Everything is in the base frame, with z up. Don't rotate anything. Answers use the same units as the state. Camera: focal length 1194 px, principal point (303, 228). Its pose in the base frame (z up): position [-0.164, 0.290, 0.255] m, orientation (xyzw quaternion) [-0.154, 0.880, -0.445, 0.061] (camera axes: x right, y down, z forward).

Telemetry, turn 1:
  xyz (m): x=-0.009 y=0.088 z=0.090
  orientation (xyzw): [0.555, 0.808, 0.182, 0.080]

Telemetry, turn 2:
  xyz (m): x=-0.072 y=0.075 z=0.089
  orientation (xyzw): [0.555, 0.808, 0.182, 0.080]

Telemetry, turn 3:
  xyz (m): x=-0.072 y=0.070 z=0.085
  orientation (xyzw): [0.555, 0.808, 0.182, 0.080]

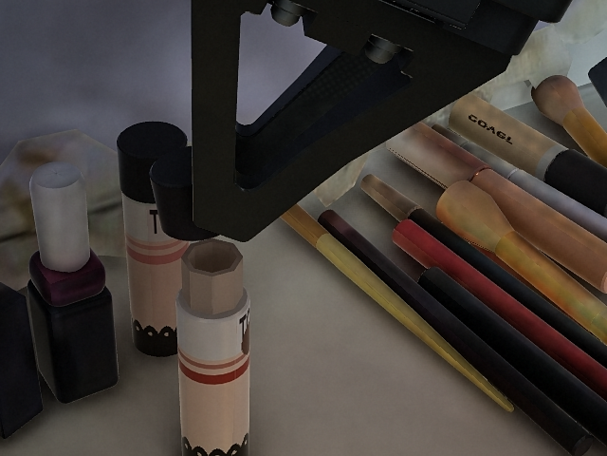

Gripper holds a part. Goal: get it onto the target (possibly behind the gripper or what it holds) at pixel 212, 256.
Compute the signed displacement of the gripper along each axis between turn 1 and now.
x=-0.063 y=-0.018 z=-0.005
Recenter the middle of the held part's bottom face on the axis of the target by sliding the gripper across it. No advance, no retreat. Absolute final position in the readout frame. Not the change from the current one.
x=-0.076 y=0.072 z=0.085
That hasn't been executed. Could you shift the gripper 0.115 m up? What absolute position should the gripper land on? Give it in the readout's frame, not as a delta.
x=-0.072 y=0.070 z=0.200
